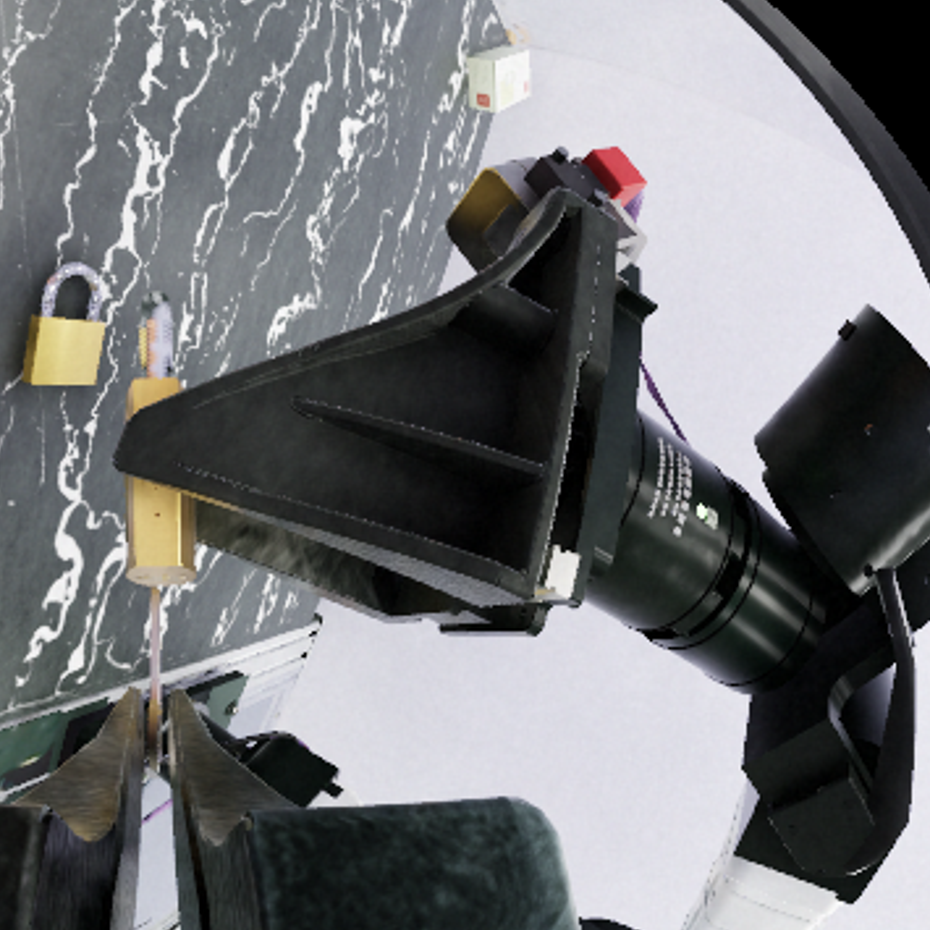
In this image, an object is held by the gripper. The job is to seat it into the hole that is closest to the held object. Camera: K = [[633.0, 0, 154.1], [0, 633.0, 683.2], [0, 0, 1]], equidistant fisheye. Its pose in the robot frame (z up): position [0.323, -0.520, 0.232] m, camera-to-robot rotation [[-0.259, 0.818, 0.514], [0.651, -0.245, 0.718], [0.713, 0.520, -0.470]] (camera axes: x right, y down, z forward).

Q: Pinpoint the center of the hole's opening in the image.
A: (161, 578)
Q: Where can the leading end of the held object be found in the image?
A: (155, 588)
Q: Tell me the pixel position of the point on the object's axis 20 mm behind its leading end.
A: (155, 675)
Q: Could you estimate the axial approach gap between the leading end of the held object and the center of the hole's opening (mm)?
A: 2.1
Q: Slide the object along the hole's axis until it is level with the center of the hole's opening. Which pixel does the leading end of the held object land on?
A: (155, 579)
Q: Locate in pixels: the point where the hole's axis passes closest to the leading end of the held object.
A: (162, 588)
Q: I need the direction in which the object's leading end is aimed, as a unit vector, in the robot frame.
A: [-0.83, 0.23, -0.51]
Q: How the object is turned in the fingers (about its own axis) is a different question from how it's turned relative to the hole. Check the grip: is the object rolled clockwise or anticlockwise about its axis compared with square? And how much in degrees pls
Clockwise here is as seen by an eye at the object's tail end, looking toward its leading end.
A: Hard to tell from this view: probably between 20 deg clockwise and 33 deg anticlockwise. A closer look or another angle would help.
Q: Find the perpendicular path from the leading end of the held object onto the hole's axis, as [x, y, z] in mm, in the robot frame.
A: [-0.6, 0.7, 1.3]
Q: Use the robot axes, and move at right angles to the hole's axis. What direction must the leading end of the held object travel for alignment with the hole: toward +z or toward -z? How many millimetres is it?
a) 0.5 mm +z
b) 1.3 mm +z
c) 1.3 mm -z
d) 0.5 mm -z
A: b
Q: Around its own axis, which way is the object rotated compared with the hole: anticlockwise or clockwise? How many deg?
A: Hard to tell from this view: probably between 33 deg clockwise and 20 deg anticlockwise. A closer look or another angle would help.
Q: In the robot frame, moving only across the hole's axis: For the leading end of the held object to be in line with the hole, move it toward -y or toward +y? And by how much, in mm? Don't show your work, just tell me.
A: 0.7 mm +y
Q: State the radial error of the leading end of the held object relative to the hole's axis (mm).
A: 1.6
